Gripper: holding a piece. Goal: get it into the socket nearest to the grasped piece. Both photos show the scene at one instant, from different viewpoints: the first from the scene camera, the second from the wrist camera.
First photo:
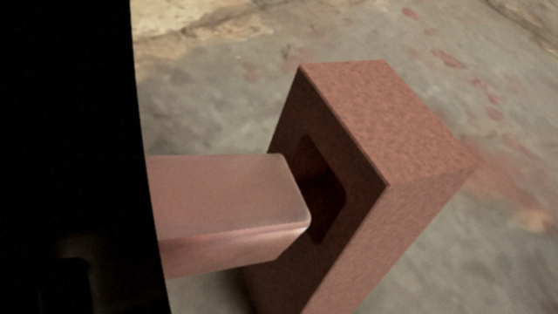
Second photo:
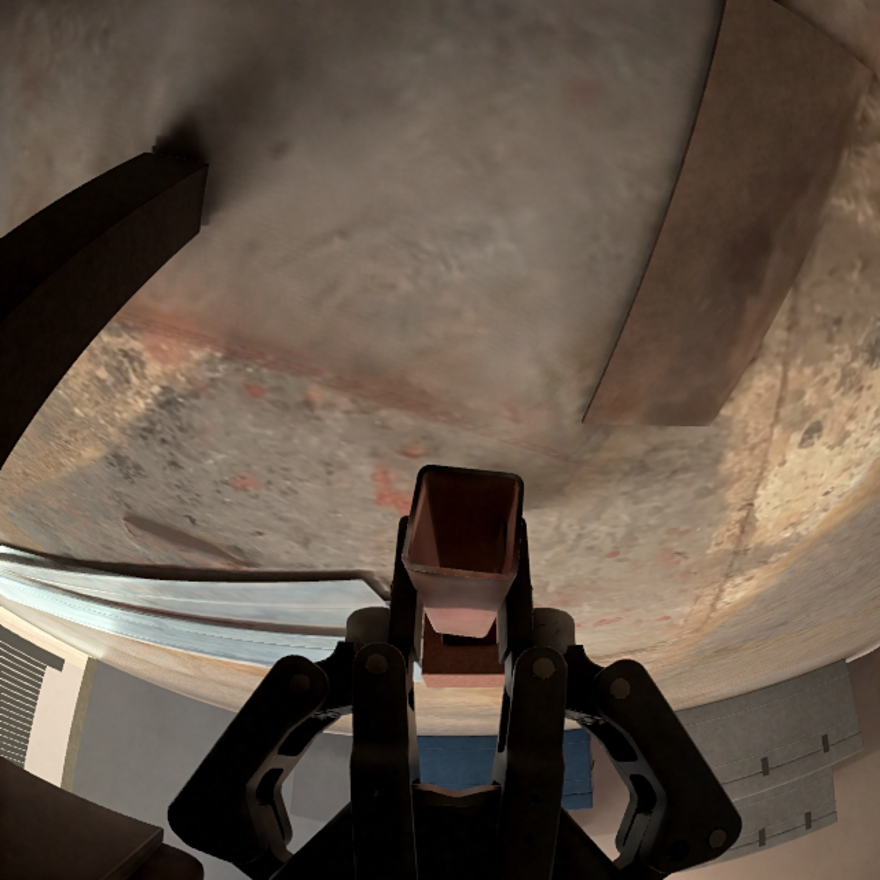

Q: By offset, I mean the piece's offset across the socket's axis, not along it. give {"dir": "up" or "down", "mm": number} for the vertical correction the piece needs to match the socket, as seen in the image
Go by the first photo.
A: {"dir": "up", "mm": 2.7}

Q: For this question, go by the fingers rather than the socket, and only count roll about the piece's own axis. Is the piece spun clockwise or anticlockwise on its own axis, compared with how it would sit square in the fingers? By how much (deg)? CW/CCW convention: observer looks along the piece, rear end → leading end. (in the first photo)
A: 6° clockwise

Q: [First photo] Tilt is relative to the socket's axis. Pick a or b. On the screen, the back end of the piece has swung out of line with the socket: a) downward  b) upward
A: b

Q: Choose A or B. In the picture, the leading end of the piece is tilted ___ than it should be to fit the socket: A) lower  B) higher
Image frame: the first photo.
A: A

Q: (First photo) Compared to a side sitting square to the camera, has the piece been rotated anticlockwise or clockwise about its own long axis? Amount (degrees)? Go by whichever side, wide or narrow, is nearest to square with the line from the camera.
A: 28° anticlockwise

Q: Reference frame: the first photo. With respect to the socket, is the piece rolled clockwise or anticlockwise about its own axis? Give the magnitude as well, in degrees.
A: 7° clockwise

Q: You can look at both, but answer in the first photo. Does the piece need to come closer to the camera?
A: No.

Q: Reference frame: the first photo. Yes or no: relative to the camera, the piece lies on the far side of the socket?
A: No

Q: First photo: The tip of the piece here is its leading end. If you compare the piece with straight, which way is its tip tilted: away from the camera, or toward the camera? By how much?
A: Away from the camera, 8 degrees

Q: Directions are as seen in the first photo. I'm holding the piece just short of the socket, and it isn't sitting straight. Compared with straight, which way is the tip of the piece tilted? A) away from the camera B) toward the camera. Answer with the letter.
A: A
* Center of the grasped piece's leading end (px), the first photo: (276, 207)
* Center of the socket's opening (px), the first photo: (310, 190)
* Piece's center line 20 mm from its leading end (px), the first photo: (215, 213)
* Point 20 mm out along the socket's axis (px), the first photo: (254, 202)
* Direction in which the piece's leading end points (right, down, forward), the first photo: [0.81, -0.02, 0.59]
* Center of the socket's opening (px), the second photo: (470, 617)
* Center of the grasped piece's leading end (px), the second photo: (463, 608)
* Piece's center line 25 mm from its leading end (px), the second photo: (463, 597)
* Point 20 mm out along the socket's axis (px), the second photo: (470, 603)
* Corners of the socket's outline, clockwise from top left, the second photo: (442, 591), (497, 590), (499, 645), (440, 645)
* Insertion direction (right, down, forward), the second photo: [0.05, 0.67, 0.74]
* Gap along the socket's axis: 14.1 mm
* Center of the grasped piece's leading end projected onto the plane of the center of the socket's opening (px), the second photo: (463, 618)
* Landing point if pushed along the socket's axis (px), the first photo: (315, 198)

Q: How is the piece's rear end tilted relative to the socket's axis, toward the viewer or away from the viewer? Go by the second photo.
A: Toward

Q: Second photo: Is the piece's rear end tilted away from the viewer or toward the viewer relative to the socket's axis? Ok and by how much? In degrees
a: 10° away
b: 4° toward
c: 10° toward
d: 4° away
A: c

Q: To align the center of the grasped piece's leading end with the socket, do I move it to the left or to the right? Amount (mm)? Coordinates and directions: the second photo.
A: 3.2 mm right

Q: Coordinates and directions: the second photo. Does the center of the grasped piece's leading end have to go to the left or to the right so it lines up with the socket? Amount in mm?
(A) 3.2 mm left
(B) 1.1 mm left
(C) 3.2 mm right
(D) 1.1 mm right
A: C
